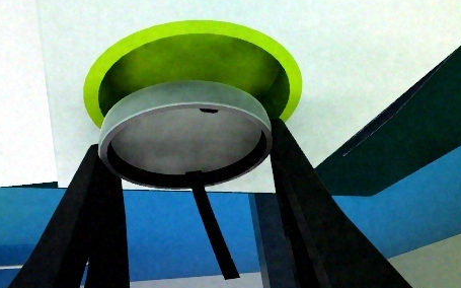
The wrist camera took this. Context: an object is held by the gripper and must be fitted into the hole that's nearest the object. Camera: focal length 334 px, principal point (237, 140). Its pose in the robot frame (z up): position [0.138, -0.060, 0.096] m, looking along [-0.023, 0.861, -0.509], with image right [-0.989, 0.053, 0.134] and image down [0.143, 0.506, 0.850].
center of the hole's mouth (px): (198, 107)
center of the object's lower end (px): (188, 128)
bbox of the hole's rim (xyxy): [98, 33, 289, 153]
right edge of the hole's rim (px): (288, 100)
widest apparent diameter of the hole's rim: 191 px
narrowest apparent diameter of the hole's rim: 119 px
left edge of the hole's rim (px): (101, 113)
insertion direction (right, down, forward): [-0.13, -0.85, 0.51]
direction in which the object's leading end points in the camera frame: [-0.14, -0.85, 0.51]
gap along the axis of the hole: 4 mm
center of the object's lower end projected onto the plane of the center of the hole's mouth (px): (187, 117)
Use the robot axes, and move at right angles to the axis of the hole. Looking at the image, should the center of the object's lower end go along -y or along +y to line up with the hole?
-y
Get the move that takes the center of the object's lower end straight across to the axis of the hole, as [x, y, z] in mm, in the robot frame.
[-4.0, -4.3, 0.0]
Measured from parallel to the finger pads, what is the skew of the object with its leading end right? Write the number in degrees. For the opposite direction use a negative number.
0
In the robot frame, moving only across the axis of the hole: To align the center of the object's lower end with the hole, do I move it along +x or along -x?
-x
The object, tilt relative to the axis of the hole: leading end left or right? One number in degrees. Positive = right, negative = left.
0
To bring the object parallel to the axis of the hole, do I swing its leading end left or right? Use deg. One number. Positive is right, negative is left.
0
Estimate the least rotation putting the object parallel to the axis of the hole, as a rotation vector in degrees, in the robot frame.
[0, 0, 0]
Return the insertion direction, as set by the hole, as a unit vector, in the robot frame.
[0.00, 0.00, -1.00]
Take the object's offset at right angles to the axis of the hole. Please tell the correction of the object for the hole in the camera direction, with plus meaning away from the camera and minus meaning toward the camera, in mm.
-5 mm
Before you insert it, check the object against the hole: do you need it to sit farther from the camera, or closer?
Closer
